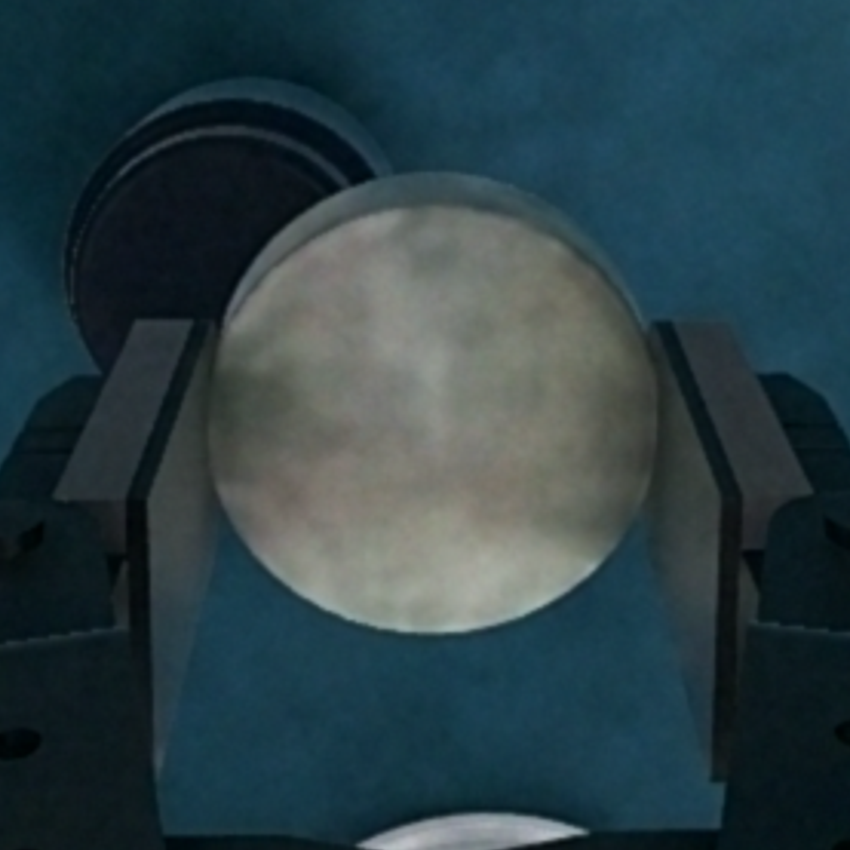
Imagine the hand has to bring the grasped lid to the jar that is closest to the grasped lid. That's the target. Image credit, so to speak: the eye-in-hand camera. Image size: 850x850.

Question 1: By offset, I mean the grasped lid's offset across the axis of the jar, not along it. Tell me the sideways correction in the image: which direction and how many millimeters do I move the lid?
Left, 23.2 mm
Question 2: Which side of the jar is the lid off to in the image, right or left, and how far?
Right, 23.2 mm
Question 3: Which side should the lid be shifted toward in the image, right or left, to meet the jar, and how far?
Left, 23.2 mm
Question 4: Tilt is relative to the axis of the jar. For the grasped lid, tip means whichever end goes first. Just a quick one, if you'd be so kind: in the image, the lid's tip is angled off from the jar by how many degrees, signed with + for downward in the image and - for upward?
-6°
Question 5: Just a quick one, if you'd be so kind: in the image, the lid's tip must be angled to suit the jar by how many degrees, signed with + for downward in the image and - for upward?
+6°
